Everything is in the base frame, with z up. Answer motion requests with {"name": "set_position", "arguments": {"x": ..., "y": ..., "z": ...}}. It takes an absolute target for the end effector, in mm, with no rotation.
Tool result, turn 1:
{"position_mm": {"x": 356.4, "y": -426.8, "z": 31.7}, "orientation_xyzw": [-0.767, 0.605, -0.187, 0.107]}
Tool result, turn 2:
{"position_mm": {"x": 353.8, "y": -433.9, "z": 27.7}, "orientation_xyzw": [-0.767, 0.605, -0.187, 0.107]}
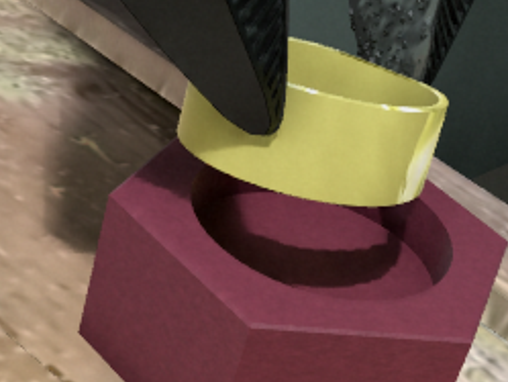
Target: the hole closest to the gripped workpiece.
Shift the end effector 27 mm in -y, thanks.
{"name": "set_position", "arguments": {"x": 353.8, "y": -460.9, "z": 27.7}}
